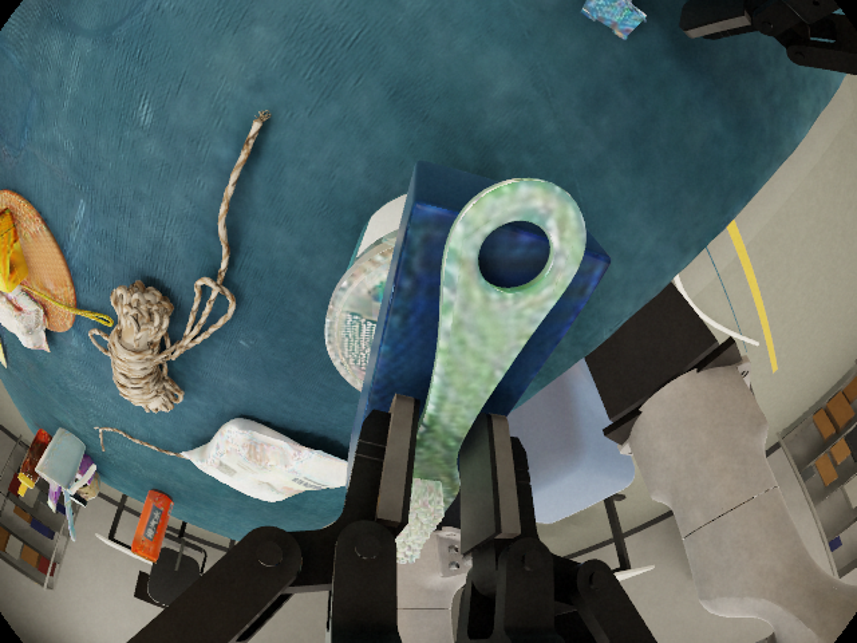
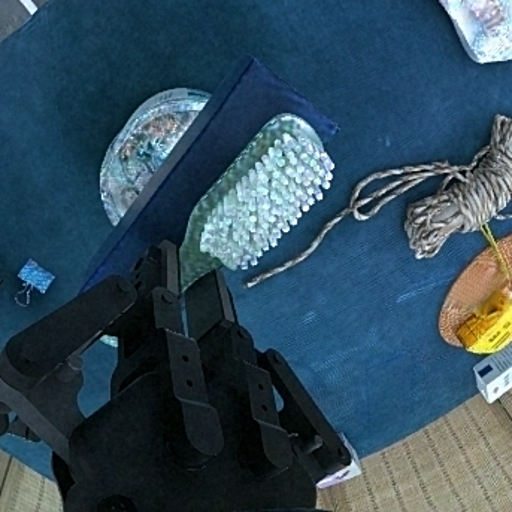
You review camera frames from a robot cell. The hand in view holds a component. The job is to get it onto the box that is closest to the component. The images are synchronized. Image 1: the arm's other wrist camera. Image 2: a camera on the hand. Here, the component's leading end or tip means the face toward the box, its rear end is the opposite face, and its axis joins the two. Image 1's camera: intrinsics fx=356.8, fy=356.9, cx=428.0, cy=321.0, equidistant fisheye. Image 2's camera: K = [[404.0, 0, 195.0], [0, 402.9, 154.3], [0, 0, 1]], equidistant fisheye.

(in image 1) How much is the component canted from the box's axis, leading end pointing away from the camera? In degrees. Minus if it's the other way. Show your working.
If it were straight, the component would be seen about 59° from end-on
It's seen about 52° from end-on
Its rear end leans 59 - 52 = 7° toward the camera, so its leading end points away from the camera
Answer: 7

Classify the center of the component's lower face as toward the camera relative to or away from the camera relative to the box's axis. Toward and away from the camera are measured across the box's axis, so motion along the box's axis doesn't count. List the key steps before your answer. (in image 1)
Image 1: leading end at x=432, y=438, box at x=435, y=421
Image 2: leading end at x=192, y=258, box at x=197, y=224
Let g be the gap along the axis, d the offset away from image 1's camera, and s the offset to the right in image 1
s ≈ -1.1 mm
In image 1 it looks 5.3 mm out along the axis: 0.83 g + 0.55 d = 5.3
In image 2 it looks 15.5 mm out along the axis: 0.47 g - 0.81 d - 0.34 s = 15.5
Solving: g = 13.5 mm, d = -10.8 mm
Answer: Toward
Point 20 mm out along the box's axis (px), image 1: x=437, y=471
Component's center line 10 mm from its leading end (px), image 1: x=434, y=464
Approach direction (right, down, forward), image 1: [-0.02, -0.65, 0.76]
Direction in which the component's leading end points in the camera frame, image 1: [-0.04, -0.55, 0.83]
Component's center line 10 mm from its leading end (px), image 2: x=192, y=272
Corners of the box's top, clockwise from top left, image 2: x=254, y=58, x=342, y=128, x=155, y=341, x=75, y=298
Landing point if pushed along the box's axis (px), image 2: x=192, y=243
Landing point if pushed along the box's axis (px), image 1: x=431, y=404
